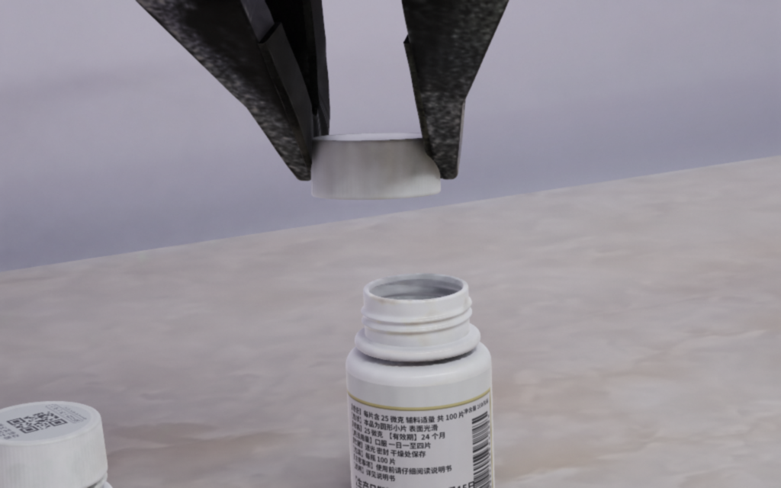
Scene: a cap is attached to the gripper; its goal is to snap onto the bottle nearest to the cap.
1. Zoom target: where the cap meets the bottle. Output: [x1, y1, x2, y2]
[260, 90, 560, 390]
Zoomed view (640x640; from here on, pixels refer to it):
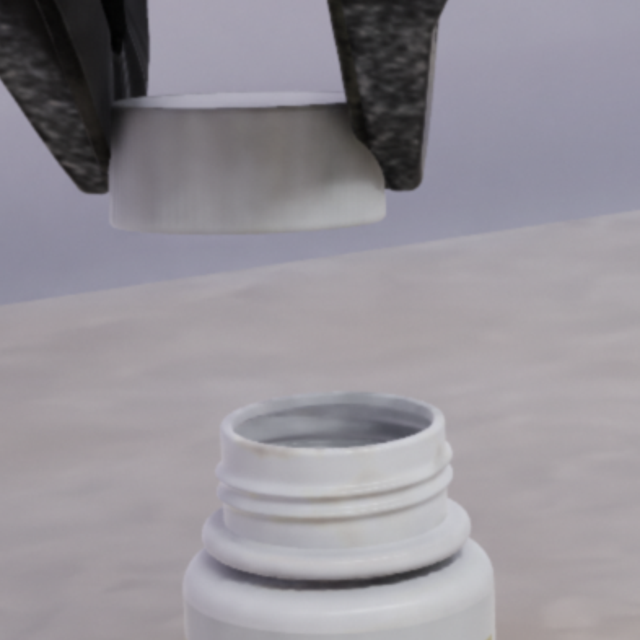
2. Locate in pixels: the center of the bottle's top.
(332, 419)
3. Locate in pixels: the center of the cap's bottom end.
(247, 221)
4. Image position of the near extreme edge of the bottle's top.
(334, 451)
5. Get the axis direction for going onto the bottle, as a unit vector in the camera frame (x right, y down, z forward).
[0.04, 0.97, 0.25]
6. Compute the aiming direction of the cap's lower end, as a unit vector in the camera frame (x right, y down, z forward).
[0.03, 0.99, 0.12]
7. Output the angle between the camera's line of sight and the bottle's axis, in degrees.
74°
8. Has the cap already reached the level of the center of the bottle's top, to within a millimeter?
No
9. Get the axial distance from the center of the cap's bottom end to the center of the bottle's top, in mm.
24.8 mm
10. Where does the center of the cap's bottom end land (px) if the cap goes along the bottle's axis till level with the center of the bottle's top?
(257, 450)
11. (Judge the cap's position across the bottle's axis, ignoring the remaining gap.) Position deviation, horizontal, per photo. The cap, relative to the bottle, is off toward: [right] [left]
Left
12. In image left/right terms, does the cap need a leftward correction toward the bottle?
No
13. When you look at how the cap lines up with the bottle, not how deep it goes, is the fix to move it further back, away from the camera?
Yes
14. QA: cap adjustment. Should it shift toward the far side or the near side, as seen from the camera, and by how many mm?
Far side, 10.6 mm
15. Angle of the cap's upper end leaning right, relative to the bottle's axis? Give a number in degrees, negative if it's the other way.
1
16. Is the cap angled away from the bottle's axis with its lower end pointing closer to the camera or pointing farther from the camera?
Closer
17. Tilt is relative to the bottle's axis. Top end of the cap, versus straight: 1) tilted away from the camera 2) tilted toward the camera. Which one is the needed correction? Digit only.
2
